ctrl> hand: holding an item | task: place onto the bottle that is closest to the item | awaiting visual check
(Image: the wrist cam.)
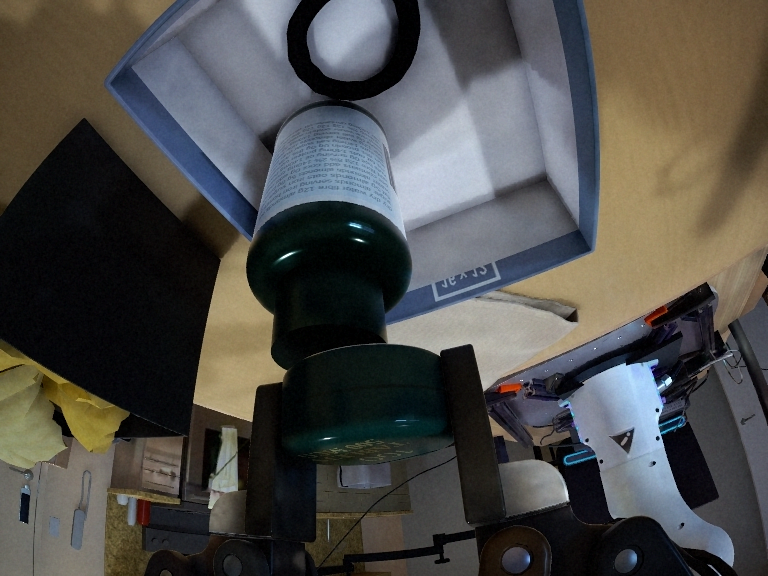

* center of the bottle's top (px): [330, 355]
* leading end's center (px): [365, 380]
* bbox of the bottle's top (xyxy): [270, 324, 388, 379]
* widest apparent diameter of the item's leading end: 165 px
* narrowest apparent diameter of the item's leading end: 62 px
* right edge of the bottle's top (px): [389, 352]
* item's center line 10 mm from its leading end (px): [369, 419]
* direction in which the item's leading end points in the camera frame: [-0.11, -0.81, 0.58]
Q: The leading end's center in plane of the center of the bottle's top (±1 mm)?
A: no
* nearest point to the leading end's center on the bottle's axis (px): [330, 388]
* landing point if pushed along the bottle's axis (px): [363, 346]
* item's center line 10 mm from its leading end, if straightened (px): [368, 419]
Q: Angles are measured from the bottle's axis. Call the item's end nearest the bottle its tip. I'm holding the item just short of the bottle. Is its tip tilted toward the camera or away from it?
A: Toward the camera.
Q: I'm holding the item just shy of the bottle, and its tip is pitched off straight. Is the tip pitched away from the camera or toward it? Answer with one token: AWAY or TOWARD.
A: TOWARD
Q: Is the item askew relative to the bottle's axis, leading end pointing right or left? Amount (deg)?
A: 1° left
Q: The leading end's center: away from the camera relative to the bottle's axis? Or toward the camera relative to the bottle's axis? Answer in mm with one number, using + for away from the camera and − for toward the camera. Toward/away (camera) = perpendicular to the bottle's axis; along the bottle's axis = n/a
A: -4.2
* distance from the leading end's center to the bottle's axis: 9.6 mm
